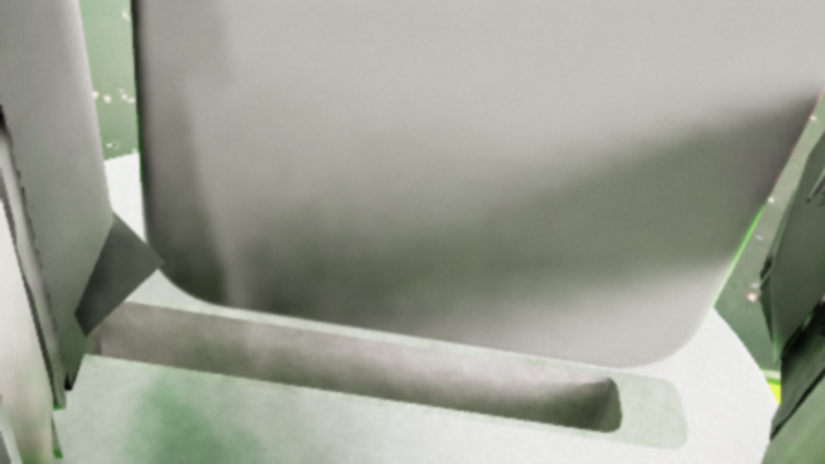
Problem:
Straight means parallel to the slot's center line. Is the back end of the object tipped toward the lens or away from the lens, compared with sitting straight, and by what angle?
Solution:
Toward the lens, 5°
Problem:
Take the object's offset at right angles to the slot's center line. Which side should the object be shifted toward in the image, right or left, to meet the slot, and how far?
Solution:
Left, 9 mm
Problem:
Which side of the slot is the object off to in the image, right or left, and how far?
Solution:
Right, 9 mm
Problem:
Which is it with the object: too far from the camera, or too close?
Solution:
Too far from the camera, 6 mm.
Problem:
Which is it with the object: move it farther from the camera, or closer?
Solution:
Move it closer to the camera, 6 mm.
